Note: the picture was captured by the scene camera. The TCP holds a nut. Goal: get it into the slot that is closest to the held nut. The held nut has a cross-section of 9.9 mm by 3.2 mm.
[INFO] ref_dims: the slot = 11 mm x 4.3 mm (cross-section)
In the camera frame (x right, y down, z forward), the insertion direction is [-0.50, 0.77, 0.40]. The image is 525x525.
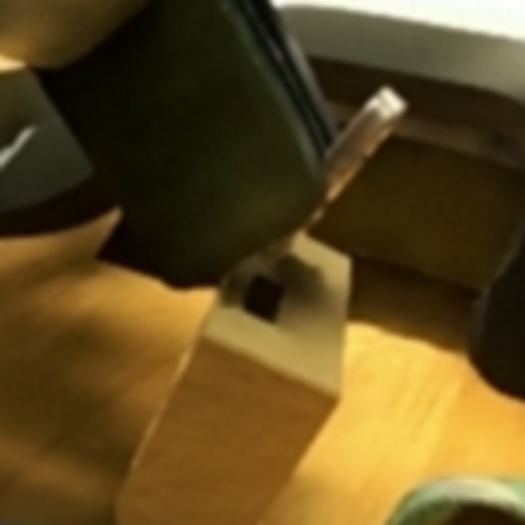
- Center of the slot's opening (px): (264, 297)
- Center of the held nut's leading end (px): (265, 255)
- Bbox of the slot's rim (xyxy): [240, 271, 285, 327]
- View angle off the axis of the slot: 64 degrees
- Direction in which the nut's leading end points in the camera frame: [-0.64, 0.67, 0.37]

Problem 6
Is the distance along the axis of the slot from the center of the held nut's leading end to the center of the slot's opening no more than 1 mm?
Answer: No
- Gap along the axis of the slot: 3.5 mm
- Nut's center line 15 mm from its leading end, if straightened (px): (323, 146)
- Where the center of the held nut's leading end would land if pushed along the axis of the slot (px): (252, 278)

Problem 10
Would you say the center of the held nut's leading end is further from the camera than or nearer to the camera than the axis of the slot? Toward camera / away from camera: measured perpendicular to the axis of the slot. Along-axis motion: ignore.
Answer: Further

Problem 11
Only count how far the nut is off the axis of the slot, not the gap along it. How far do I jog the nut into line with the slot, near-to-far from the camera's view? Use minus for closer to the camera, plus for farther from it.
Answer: -3.2 mm

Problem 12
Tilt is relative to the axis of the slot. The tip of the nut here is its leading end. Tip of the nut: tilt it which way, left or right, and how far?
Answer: 10° to the right

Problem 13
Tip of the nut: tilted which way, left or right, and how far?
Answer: 10° to the left

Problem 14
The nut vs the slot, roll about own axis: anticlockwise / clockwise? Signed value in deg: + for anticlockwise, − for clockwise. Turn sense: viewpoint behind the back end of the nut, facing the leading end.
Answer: -10

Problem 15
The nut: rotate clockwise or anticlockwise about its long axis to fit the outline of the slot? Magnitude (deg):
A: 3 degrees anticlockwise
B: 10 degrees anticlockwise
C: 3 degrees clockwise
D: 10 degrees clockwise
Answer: B
